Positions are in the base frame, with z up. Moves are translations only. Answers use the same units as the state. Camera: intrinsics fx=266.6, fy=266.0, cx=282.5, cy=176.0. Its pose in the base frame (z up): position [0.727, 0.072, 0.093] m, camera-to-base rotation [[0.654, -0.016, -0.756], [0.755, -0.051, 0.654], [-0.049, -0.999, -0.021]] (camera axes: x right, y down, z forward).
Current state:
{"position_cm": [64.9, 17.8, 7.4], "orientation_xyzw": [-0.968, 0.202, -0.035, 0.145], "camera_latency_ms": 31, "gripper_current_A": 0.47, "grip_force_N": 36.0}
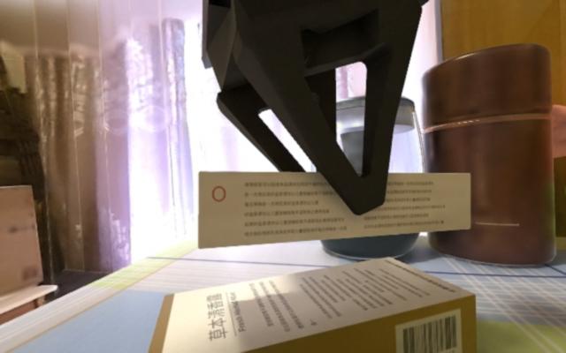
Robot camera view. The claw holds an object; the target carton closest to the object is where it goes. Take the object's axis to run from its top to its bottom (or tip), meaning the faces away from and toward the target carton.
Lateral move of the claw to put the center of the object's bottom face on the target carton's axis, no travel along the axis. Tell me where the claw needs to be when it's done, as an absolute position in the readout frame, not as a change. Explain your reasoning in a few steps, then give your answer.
Now at [64.9, 17.8, 7.4]
Move by [-1.2, -0.7, 0.0]
x: 64.9 - 1.2 = 63.7
y: 17.8 - 0.7 = 17.1
z: 7.4 + 0.0 = 7.4
Answer: [63.7, 17.1, 7.4]

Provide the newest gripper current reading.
0.47 A

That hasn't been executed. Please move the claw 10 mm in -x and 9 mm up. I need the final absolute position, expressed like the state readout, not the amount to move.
[63.9, 17.8, 8.3]
